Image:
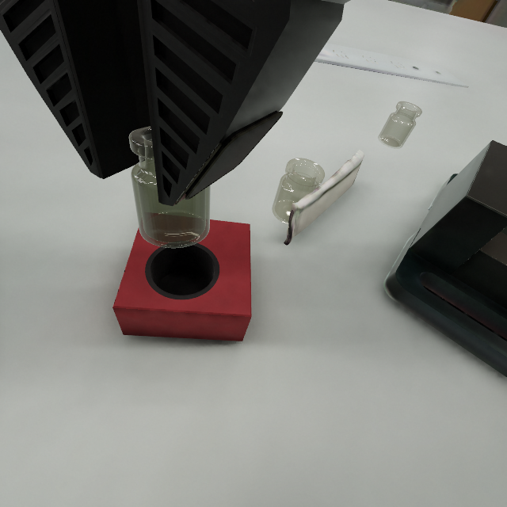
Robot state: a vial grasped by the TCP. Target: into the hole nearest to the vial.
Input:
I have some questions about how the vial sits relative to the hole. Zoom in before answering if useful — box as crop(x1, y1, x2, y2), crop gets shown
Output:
crop(90, 180, 240, 330)
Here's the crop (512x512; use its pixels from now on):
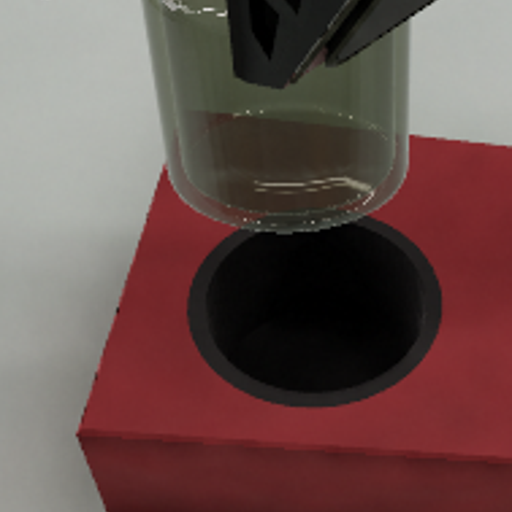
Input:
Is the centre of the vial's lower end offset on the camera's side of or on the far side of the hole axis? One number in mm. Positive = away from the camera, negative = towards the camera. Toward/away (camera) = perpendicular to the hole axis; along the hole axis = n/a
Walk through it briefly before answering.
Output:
Leading end at [291, 166], hole at [318, 300]
Gap along the axis ≈ 17.0 mm
Pushed straight in, it lands at [295, 276]
Its miss has a component of 24.4 px away from the camera
Scale that way ≈ 7.58 px/mm
Offset = 24.4 / 7.58 = 3.2 mm
=> 3.2
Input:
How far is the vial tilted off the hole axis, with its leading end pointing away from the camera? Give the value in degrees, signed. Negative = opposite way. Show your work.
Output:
Leading end at [291, 166]
10 mm back along its center line: [285, 70]
If it were straight, that would be at [288, 86]
The difference has a component of 18.1 px away from the camera
At about 7.78 px/mm, that's 18.1 / 7.78 = 2.3 mm
Its top leans asin(2.3 / 10) = 13° that way, so its leading end points towards the camera
=> -13
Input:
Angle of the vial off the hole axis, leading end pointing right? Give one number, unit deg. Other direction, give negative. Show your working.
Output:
Leading end at [291, 166]
10 mm back along its center line: [285, 70]
If it were straight, that would be at [288, 86]
The difference has a component of 2.9 px left
At about 12.0 px/mm, that's 2.9 / 12.0 = 0.2 mm
Its top leans asin(0.2 / 10) = 1° that way, so its leading end points right
=> 1
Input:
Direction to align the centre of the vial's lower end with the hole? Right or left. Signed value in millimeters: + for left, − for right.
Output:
-2.3
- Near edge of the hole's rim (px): [321, 392]
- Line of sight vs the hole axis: 36°
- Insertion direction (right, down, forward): [-0.18, 0.63, 0.76]
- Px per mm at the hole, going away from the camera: 7.7
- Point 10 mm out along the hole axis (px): [317, 240]
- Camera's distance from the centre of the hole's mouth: 10.8 cm
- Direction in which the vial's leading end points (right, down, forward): [-0.11, 0.79, 0.60]
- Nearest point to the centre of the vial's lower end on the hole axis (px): [317, 192]
